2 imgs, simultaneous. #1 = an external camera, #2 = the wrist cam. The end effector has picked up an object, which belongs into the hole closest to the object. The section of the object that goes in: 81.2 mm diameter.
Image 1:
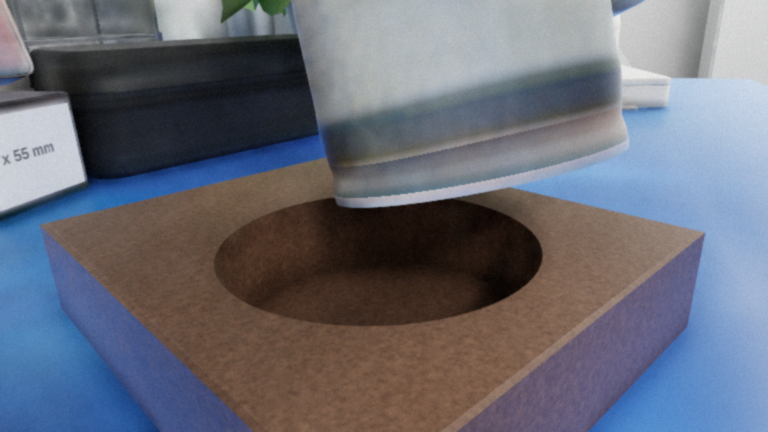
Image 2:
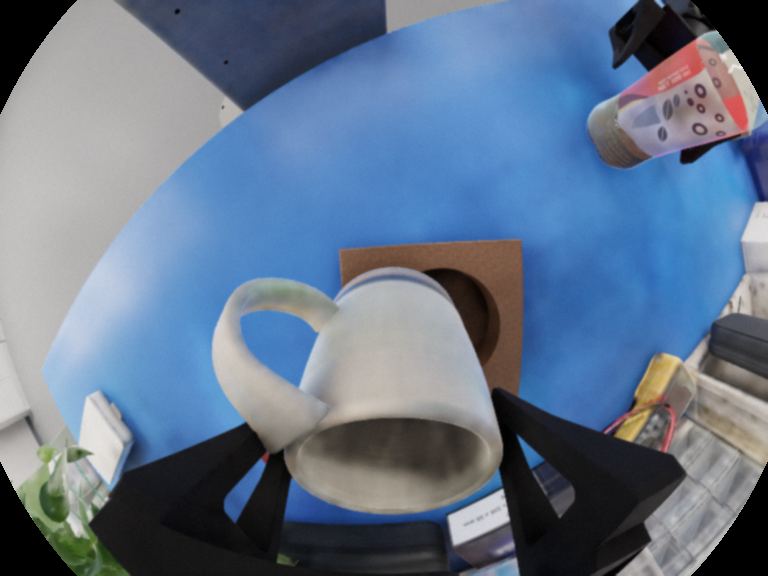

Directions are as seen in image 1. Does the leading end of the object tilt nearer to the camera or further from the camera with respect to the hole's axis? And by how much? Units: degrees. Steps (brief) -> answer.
If it were straight, the object would be seen about 74° from end-on
It's seen about 83° from end-on
Its back end leans 83 - 74 = 9° further from the camera, so its leading end points nearer to the camera
Final answer: 9 deg nearer
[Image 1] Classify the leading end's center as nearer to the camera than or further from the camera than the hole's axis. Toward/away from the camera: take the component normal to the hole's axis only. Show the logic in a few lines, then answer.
Image 1: leading end at x=474, y=171, hole at x=378, y=241
Image 2: leading end at x=392, y=330, hole at x=442, y=330
Let g be the gap along the axis, d the offset away from image 1's camera, and s the offset to the right in image 1
s ≈ 26.2 mm
In image 1 it looks 18.9 mm out along the axis: 0.92 g + 0.39 d - 0.04 s = 18.9
In image 2 it looks -25.3 mm across the axis (right is positive): -0.98 d - 0.22 s = -25.3
Solving: g = 13.2 mm, d = 19.9 mm
Final answer: Further
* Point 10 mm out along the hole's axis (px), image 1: x=376, y=205
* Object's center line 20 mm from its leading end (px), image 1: x=461, y=101
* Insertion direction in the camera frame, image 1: [0.03, 0.94, 0.34]
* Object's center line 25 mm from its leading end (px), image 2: x=393, y=353
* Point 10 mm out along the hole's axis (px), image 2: x=444, y=334
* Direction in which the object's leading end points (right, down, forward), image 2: [0.01, -0.36, 0.93]
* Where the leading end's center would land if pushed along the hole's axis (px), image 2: x=392, y=325
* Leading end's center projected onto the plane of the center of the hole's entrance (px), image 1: x=473, y=215
